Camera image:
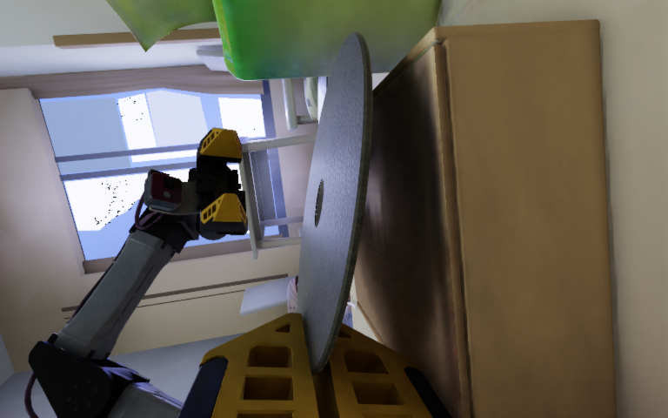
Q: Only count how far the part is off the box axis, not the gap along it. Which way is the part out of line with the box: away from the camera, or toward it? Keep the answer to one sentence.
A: It is out of line toward the camera.

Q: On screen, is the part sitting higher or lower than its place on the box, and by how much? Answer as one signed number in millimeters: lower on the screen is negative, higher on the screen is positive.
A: +12.9 mm

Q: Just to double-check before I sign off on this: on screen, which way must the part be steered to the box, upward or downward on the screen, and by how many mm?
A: Downward, 12.9 mm

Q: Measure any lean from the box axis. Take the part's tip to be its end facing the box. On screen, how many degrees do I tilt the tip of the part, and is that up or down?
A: 14.4°, up

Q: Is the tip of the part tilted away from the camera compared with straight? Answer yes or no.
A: yes

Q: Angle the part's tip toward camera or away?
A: toward

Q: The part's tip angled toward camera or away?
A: away
